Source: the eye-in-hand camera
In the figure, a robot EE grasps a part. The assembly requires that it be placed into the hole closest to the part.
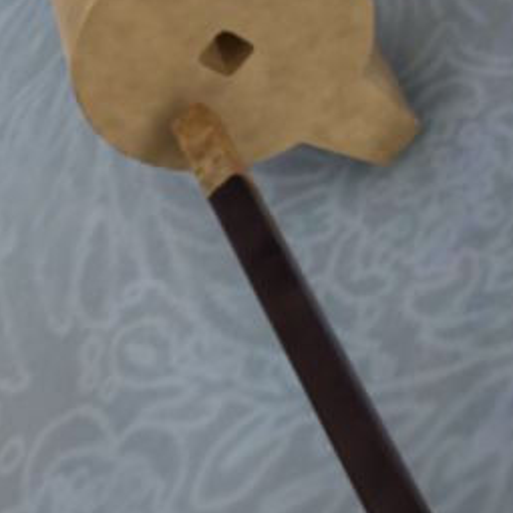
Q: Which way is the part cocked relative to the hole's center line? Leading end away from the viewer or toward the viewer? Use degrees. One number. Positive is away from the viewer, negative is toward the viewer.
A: 4
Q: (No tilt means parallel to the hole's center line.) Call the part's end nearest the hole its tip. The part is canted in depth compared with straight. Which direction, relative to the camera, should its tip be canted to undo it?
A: Toward the camera
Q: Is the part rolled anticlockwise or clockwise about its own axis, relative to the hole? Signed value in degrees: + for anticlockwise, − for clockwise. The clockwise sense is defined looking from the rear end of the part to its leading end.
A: -12
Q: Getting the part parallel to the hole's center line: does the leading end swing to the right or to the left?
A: right
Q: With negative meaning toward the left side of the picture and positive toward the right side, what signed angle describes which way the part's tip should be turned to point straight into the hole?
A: +5°
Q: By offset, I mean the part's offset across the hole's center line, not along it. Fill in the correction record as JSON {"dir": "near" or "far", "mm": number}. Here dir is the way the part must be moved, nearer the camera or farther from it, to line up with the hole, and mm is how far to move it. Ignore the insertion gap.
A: {"dir": "near", "mm": 6.0}
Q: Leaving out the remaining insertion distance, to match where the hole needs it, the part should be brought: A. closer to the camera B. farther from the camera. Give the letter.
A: A
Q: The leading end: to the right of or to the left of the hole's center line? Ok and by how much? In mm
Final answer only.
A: left, 8.8 mm
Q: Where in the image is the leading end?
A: [194, 120]
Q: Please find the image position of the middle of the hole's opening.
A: [226, 53]
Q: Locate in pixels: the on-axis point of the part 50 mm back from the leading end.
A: [293, 310]
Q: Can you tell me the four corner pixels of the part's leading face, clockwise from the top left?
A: [166, 123], [196, 95], [223, 118], [192, 145]
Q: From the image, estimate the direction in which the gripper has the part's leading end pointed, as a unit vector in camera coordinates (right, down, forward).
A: [-0.31, -0.49, 0.82]
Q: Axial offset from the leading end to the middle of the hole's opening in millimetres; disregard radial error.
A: 6.5 mm
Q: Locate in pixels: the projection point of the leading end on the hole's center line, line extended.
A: [235, 76]
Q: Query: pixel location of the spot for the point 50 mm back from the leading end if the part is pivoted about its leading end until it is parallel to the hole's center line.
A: [268, 338]
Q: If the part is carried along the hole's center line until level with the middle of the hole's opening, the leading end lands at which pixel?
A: [186, 97]
